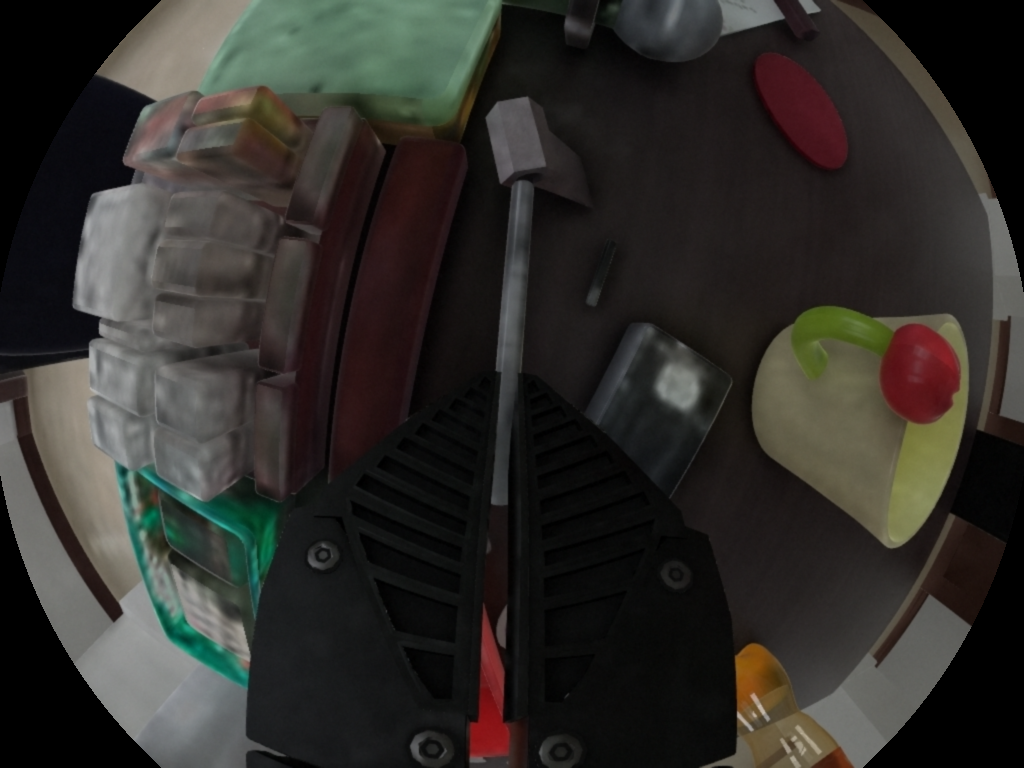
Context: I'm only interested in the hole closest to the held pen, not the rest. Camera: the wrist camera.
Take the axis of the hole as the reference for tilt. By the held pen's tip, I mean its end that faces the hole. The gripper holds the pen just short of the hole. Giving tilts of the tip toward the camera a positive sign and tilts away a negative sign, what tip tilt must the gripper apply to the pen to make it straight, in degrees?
+15°

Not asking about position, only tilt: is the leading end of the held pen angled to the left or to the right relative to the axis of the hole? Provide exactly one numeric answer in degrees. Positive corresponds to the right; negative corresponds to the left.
13

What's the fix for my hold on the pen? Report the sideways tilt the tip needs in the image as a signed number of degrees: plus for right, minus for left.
-13°

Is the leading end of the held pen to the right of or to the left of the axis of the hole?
Left

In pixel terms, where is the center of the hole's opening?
(530, 178)

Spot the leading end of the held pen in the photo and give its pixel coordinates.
(523, 184)

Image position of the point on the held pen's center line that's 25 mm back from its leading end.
(517, 259)

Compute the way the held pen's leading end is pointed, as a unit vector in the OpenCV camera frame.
[0.08, -1.00, 0.04]

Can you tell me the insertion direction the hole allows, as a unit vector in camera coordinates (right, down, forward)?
[-0.19, -0.97, -0.18]

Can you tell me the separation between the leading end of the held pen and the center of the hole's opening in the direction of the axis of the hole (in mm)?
1.8

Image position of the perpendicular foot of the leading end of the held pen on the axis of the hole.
(531, 183)

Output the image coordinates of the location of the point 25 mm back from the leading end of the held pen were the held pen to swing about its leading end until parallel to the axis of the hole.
(540, 264)

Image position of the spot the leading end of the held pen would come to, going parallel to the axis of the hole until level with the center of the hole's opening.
(521, 179)
